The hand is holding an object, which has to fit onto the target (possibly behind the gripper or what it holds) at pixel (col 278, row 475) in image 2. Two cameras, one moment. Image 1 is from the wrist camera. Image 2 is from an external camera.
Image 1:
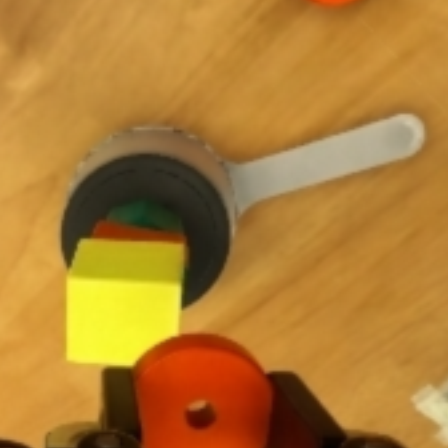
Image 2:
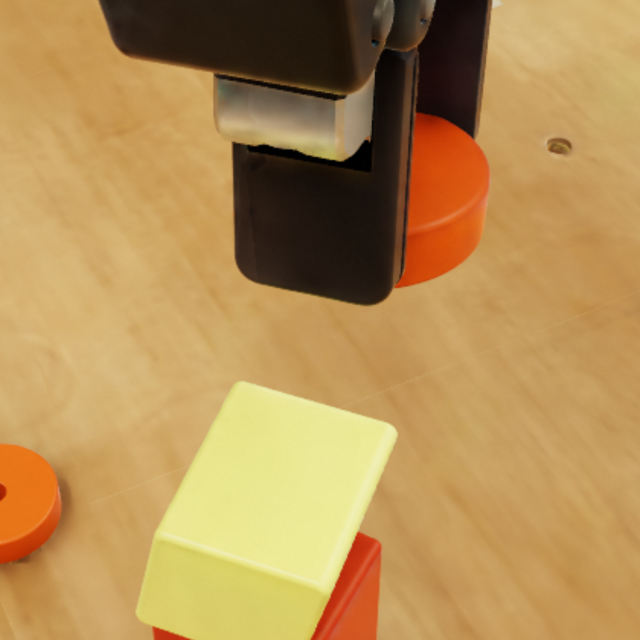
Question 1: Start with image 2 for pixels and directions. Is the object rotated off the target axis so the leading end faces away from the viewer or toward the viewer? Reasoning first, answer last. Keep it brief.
Leading end at (357, 220)
10 mm back along its center line: (361, 162)
If it were straight, that would be at (360, 168)
The difference has a component of 6.7 px away from the viewer
At about 4.59 px/mm, that's 6.7 / 4.59 = 1.5 mm
Its back end leans asin(1.5 / 10) = 9° that way, so its leading end points toward the viewer
=> Toward
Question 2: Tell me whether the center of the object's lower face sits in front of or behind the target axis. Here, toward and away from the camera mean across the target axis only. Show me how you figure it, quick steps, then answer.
Image 2: leading end at (357, 220), target at (278, 475)
Image 1: leading end at (193, 398), target at (121, 324)
Let g be the gap along the axis, d the offset away from image 2's camera, and s the offset to the right in image 2
s ≈ 11.1 mm
In image 2 it looks 36.9 mm out along the axis: 0.62 g + 0.79 d - 0.03 s = 36.9
In image 1 it looks 13.9 mm out along the axis: 0.37 g - 0.46 d + 0.81 s = 13.9
Solving: g = 36.4 mm, d = 18.6 mm
=> Behind
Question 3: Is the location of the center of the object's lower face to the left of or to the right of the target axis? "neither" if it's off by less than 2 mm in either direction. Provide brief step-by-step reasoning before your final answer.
Leading end at (357, 220), target at (278, 475)
Gap along the axis ≈ 36.7 mm
Pushed straight on, it lands at (349, 387)
Its miss has a component of 69.7 px to the right
Scale that way ≈ 6.27 px/mm
Offset = 69.7 / 6.27 = 11.1 mm
=> Right
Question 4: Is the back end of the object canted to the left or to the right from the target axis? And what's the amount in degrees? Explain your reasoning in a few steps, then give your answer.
Leading end at (357, 220)
10 mm back along its center line: (361, 162)
If it were straight, that would be at (360, 168)
The difference has a component of 1.5 px to the right
At about 7.12 px/mm, that's 1.5 / 7.12 = 0.2 mm
Its back end leans asin(0.2 / 10) = 1° that way, so its leading end points to the left
=> Right, 1°
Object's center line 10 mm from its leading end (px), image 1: (200, 417)
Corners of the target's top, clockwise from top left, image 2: (235, 375), (397, 421), (326, 588), (151, 533)
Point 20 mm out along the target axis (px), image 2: (277, 390)
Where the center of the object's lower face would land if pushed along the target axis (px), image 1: (192, 343)
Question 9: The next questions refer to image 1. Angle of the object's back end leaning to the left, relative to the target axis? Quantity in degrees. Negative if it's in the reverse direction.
-8
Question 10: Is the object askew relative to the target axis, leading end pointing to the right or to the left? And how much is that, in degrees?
Left, 8°
